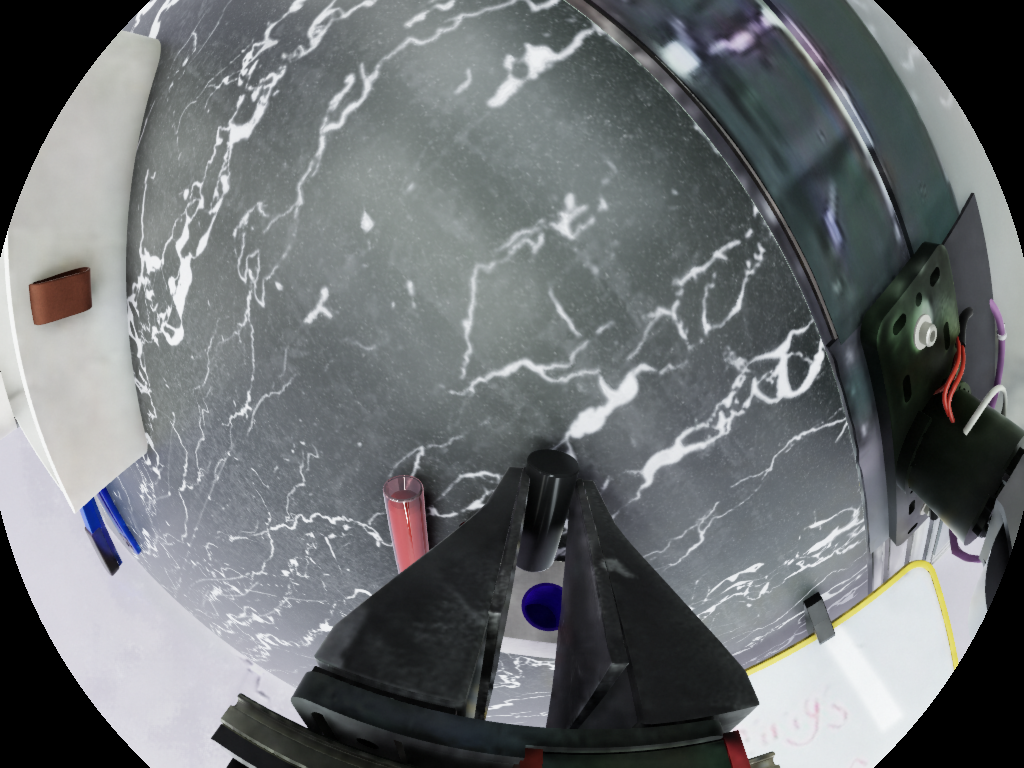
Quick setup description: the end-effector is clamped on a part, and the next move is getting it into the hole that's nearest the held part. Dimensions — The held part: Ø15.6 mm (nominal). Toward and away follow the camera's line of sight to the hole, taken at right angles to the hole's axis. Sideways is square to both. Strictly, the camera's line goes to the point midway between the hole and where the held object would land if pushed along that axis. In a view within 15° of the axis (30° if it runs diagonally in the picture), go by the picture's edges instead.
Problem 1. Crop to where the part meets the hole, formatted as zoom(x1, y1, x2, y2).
zoom(370, 350, 670, 650)
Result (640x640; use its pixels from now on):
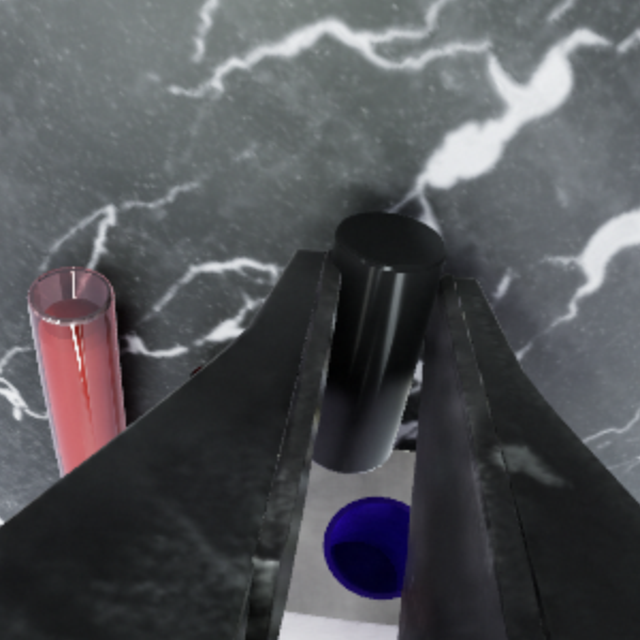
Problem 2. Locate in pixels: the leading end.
(344, 441)
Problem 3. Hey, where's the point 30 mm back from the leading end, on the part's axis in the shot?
(379, 294)
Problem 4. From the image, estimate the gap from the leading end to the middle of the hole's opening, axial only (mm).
20.8 mm
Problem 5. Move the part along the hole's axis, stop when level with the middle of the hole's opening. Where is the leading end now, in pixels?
(323, 487)
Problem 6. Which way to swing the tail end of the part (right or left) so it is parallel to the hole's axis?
Right
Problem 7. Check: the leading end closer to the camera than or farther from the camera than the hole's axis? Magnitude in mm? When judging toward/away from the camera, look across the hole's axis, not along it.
Farther, 5.5 mm
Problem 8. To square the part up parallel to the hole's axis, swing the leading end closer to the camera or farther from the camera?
Farther
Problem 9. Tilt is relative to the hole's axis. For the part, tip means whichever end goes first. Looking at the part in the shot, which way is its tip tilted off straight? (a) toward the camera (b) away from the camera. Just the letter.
a
